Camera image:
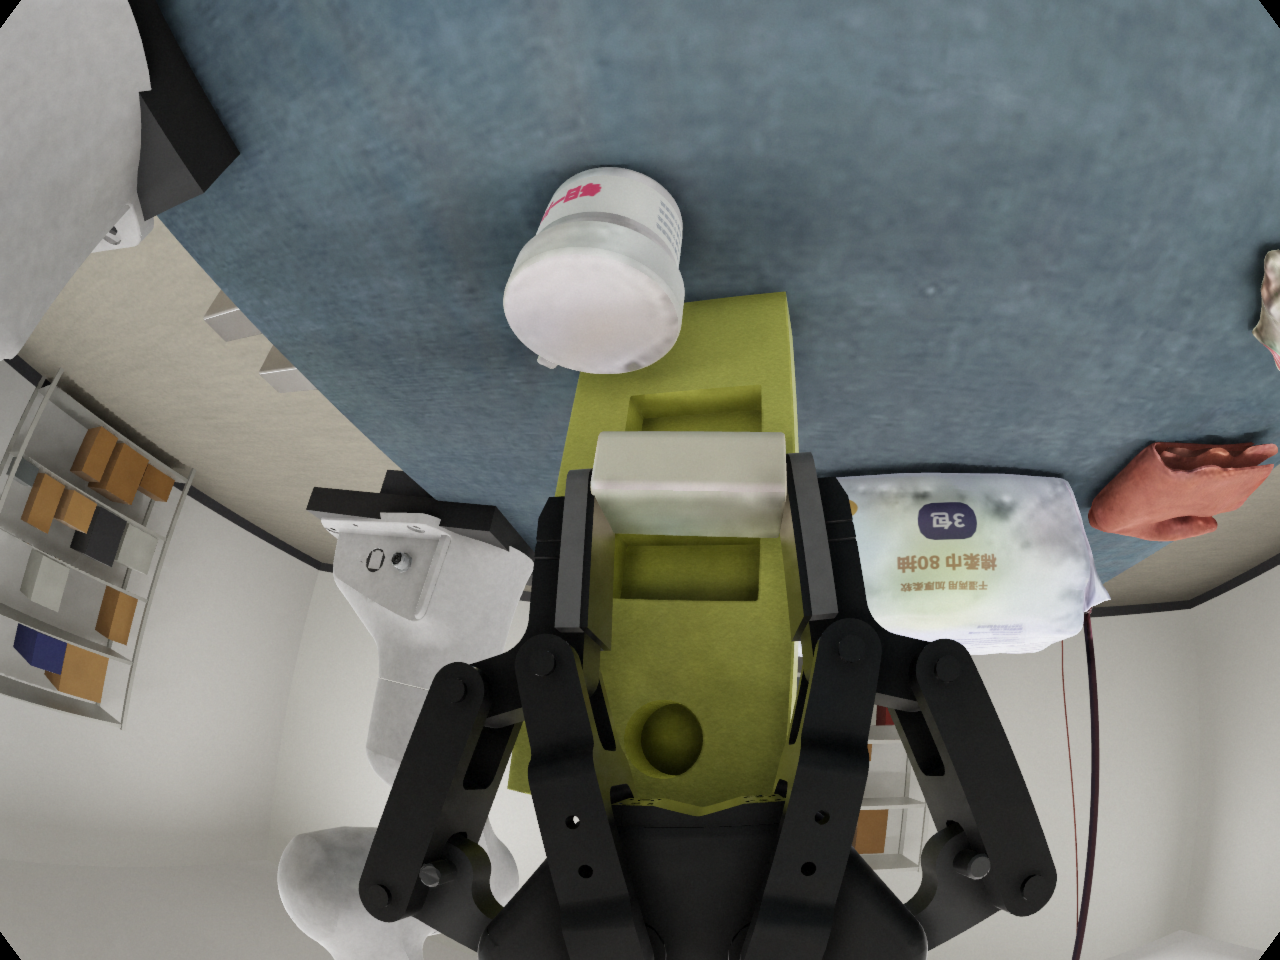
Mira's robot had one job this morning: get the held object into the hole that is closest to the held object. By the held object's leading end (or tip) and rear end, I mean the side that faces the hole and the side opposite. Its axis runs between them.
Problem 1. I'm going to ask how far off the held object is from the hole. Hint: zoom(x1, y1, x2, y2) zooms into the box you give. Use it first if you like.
zoom(500, 270, 920, 690)
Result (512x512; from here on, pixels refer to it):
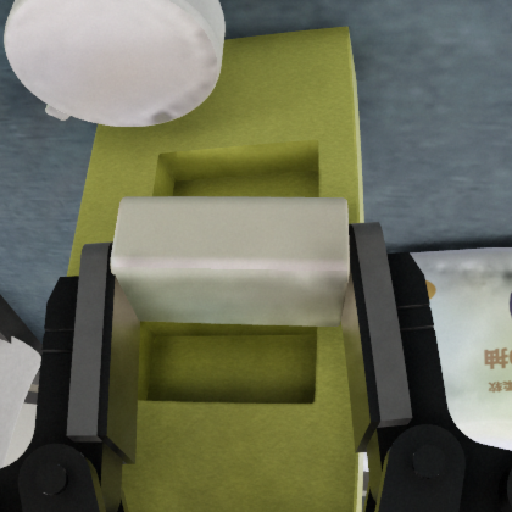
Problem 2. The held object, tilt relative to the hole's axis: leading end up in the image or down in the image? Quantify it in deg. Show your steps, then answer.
Leading end at (239, 291)
20 mm back along its center line: (231, 244)
If it were straight, that would be at (215, 246)
The difference has a component of 0.2 px up in the image
At about 4.92 px/mm, that's 0.2 / 4.92 = 0.0 mm
Its rear end leans asin(0.0 / 20) = 0° that way
Answer: 0 degrees
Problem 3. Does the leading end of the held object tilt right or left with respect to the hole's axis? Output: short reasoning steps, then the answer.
Leading end at (239, 291)
20 mm back along its center line: (231, 244)
If it were straight, that would be at (215, 246)
The difference has a component of 16.8 px right
At about 5.5 px/mm, that's 16.8 / 5.5 = 3.1 mm
Its rear end leans asin(3.1 / 20) = 9° that way, so its leading end points left
Answer: Left
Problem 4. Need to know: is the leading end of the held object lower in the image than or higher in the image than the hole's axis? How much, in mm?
Higher, 4.6 mm
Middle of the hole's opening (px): (219, 357)
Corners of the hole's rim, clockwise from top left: (135, 316), (317, 312), (314, 403), (123, 399)
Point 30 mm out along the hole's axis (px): (182, 311)
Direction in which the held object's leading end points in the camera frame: [0.16, 0.47, 0.87]
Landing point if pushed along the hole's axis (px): (263, 334)
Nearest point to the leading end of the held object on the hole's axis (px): (188, 318)
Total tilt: 9 degrees
